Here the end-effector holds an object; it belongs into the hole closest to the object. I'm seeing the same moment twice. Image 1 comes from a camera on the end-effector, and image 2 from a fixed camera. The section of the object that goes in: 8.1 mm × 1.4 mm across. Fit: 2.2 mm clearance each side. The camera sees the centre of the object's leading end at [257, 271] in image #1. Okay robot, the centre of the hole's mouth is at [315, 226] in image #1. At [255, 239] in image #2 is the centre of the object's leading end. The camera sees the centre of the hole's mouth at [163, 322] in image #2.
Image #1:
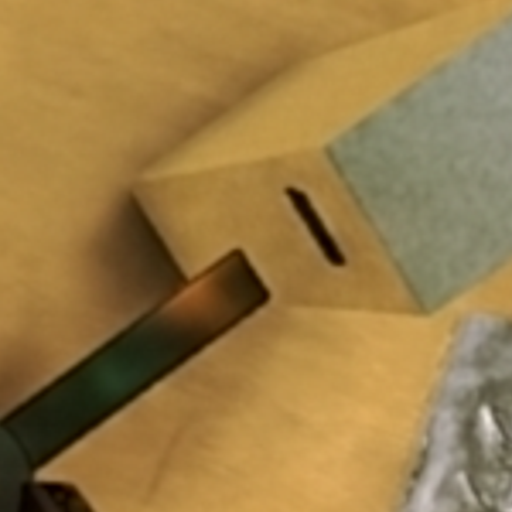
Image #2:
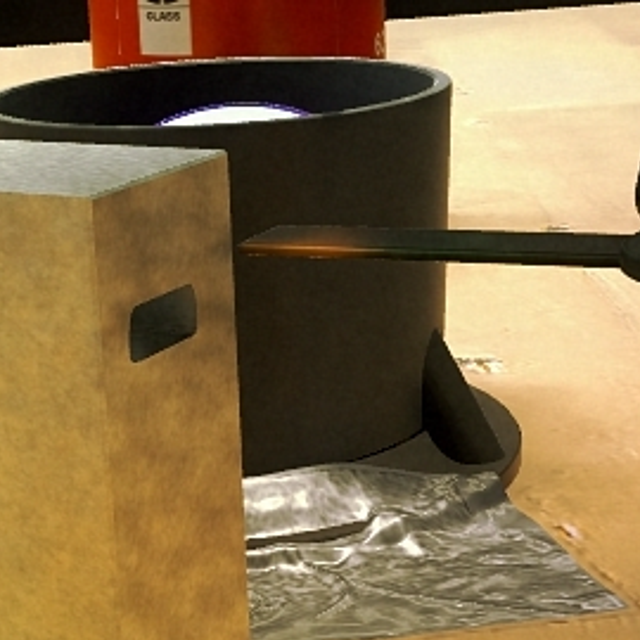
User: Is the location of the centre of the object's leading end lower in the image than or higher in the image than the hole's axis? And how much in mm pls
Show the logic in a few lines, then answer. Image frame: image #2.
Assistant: Leading end at [255, 239], hole at [163, 322]
Gap along the axis ≈ 12.2 mm
Pushed straight in, it lands at [147, 231]
Its miss has a component of 89.6 px up in the image
Scale that way ≈ 10.19 px/mm
Offset = 89.6 / 10.19 = 8.8 mm
Answer: Higher, 8.8 mm

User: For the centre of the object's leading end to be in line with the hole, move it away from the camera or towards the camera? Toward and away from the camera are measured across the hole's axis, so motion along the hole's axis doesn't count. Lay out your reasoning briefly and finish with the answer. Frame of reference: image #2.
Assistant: Image #2: leading end at [255, 239], hole at [163, 322]
Image #1: leading end at [257, 271], hole at [315, 226]
Let g be the gap along the axis, d the offset away from image #2's camera, and s the offset downward in image #2
s ≈ -8.8 mm
In image #2 it looks 7.7 mm out along the axis: 0.84 g + 0.54 d + 0.01 s = 7.7
In image #1 it looks 0.4 mm across the axis (down is positive): 0.87 d - 0.48 s = 0.4
Solving: g = 12.1 mm, d = -4.4 mm
Answer: Away
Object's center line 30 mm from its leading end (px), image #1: [60, 417]
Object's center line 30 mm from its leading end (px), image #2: [563, 244]
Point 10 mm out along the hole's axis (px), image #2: [249, 331]
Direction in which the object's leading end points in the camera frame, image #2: [-0.82, -0.08, 0.56]
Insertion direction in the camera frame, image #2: [-0.81, -0.14, 0.56]
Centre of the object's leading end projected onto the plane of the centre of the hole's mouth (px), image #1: [342, 212]
